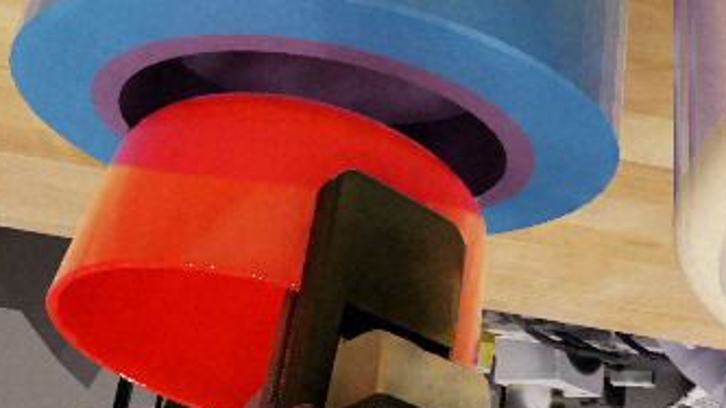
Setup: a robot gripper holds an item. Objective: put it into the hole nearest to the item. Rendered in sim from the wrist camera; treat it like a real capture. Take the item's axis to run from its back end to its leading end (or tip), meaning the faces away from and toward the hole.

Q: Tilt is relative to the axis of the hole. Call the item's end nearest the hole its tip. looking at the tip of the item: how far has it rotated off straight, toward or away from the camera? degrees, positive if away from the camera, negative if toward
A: +10.1°
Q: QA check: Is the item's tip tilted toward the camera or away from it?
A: The tip is tilted 10.1° away from the camera.
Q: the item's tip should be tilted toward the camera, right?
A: yes
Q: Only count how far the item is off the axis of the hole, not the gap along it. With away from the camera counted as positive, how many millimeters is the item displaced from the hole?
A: 3 mm
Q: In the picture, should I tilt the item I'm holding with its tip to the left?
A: Yes
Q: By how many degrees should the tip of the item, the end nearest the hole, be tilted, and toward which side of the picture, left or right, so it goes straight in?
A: 4.4° to the left
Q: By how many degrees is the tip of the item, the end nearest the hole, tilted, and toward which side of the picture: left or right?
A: 4.4° to the right
